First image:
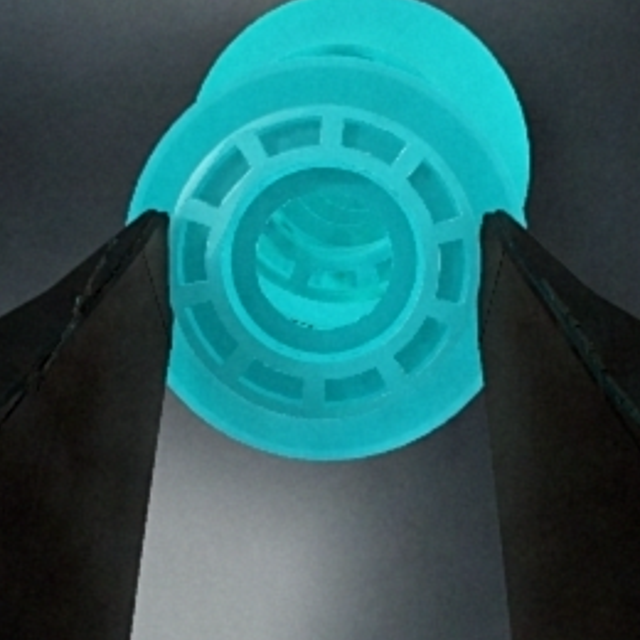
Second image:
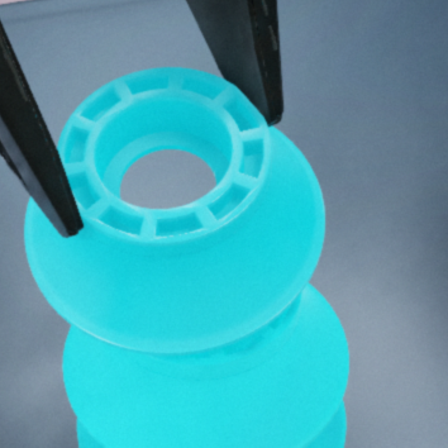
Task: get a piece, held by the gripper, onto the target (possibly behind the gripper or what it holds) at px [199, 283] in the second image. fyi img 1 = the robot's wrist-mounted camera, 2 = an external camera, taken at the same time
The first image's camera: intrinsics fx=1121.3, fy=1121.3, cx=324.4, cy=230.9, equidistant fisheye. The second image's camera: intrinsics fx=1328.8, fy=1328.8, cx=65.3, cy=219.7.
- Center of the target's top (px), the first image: (338, 175)
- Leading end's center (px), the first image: (325, 258)
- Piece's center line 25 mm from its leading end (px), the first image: (322, 262)
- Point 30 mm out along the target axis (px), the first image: (311, 196)
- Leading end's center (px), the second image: (172, 221)
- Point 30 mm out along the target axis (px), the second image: (193, 181)
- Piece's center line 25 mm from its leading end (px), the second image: (162, 152)
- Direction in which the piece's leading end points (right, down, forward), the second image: [0.14, 0.54, 0.83]
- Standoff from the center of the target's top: 7.2 mm
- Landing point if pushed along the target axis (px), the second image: (174, 244)
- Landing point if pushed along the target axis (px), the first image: (331, 251)
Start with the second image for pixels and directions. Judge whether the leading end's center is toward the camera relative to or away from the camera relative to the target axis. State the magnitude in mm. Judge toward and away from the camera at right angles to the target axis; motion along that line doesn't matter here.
Away, 11.3 mm
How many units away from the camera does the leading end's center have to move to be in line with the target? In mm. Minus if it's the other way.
-11.3
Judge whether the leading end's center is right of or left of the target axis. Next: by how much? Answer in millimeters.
Left, 4.6 mm
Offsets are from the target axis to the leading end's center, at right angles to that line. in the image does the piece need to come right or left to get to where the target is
right
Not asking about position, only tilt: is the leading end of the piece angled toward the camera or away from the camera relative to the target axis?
Away
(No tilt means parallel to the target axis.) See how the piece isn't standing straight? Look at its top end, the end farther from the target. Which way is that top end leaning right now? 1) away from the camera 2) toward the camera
2
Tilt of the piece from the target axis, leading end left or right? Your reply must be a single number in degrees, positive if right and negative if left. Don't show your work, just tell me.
2
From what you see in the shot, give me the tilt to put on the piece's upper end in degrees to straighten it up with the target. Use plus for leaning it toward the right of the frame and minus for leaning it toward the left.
2°
